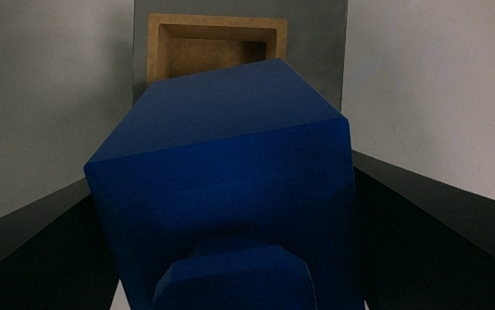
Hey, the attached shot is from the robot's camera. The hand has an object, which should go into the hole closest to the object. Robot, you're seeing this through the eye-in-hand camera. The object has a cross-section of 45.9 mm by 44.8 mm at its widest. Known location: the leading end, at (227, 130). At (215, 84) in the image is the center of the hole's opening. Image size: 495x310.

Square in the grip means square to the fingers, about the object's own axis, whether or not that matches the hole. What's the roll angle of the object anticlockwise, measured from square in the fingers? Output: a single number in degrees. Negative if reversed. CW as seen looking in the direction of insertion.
7
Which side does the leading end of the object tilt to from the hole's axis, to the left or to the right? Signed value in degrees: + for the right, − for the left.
0
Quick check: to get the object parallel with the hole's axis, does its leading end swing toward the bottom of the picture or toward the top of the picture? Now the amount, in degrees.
down, 14 degrees
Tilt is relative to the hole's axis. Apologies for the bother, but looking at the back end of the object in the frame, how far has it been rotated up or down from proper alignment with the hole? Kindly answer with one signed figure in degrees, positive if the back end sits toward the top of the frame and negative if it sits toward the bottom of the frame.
-14°
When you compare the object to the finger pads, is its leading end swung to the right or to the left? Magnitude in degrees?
left, 1 degree
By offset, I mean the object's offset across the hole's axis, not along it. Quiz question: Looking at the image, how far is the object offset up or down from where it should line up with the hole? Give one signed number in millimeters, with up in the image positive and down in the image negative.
-17 mm
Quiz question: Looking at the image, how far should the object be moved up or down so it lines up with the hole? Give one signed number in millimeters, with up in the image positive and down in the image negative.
+17 mm
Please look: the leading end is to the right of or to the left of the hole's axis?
right
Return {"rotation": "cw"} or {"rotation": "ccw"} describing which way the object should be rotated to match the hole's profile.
{"rotation": "cw"}
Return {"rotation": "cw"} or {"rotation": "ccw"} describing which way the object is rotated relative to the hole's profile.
{"rotation": "ccw"}
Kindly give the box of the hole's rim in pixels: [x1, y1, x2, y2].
[155, 23, 277, 143]
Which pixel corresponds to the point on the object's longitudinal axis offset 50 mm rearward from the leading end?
(232, 199)
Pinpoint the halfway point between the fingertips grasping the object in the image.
(229, 170)
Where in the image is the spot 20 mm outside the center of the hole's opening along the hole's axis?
(214, 81)
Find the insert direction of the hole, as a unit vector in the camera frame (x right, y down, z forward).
[0.00, -0.07, 1.00]
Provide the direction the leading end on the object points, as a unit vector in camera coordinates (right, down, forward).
[0.00, -0.32, 0.95]
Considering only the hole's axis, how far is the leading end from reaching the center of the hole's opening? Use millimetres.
Unclear when looking along the axis: probably 11 to 27 mm. A look from the side would help.
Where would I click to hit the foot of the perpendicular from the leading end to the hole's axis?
(214, 82)
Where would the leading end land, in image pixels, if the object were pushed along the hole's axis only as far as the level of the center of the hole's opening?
(227, 127)
